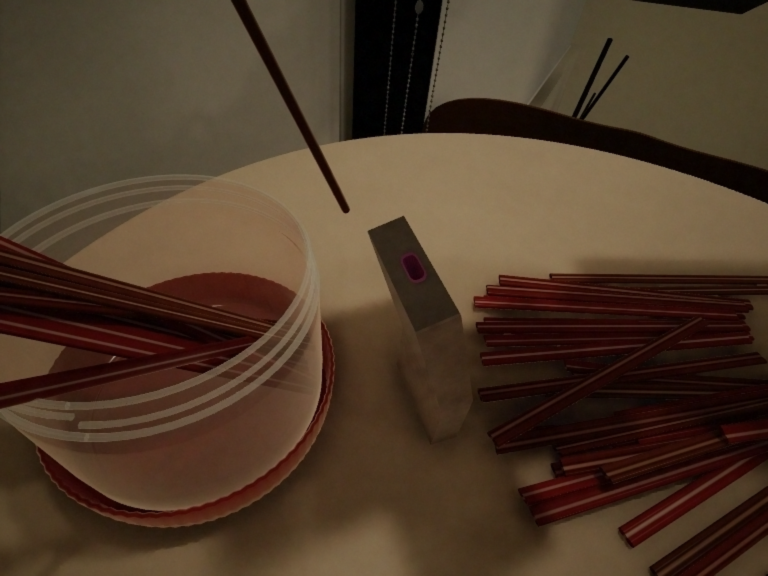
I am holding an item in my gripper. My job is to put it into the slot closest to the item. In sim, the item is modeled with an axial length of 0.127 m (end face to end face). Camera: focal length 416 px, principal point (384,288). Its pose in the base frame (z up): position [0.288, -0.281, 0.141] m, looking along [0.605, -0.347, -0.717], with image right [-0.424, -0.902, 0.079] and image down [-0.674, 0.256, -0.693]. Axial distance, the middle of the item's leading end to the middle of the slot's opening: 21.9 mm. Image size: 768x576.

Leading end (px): (343,204)
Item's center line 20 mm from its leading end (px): (299,118)
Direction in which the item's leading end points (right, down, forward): [0.29, 0.55, 0.78]
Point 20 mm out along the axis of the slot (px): (397,206)

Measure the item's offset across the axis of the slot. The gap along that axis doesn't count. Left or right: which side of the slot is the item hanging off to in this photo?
left

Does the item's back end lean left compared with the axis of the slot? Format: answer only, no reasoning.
Yes

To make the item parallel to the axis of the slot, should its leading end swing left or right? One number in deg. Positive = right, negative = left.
-4

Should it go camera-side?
Yes.

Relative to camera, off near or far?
Far

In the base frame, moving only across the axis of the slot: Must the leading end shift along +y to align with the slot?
No

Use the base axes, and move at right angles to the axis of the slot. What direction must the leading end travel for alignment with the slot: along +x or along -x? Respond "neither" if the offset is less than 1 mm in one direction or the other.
-x

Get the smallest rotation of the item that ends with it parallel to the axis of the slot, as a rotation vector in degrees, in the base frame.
[4, -1, 0]

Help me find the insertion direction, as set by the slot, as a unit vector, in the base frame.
[0.00, -0.33, -0.95]
